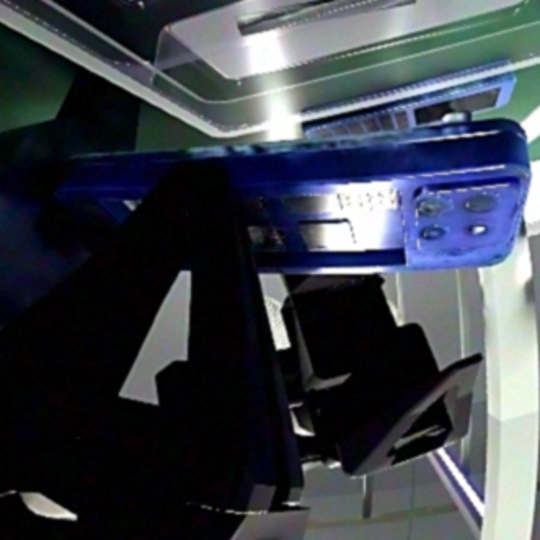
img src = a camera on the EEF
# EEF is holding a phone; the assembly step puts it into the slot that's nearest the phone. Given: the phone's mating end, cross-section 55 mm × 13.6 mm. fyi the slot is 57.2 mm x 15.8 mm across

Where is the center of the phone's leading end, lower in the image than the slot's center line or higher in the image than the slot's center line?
Higher

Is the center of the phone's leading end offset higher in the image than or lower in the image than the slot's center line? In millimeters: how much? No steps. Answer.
11.3 mm higher

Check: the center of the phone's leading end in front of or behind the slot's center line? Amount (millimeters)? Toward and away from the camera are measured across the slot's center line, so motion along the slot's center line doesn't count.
2.7 mm behind

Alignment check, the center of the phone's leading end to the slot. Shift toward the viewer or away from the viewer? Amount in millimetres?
2.7 mm toward

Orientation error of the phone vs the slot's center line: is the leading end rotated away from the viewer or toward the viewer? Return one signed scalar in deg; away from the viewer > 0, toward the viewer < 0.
2

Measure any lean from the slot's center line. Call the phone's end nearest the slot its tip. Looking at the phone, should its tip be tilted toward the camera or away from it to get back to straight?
toward

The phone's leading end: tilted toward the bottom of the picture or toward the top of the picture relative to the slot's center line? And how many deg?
6 degrees up

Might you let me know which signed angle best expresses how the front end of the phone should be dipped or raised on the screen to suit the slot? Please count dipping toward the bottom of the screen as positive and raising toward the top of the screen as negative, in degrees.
+6°

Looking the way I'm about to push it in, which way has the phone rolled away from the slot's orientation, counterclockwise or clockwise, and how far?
Counterclockwise, 2°.

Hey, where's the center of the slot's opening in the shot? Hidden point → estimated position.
[88, 251]

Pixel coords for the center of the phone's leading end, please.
[96, 216]

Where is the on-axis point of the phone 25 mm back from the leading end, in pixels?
[162, 217]

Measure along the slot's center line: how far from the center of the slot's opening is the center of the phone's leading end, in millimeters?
2.3 mm

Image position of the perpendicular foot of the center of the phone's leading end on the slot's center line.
[94, 250]

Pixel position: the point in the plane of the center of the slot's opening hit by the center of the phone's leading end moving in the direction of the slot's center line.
[90, 217]
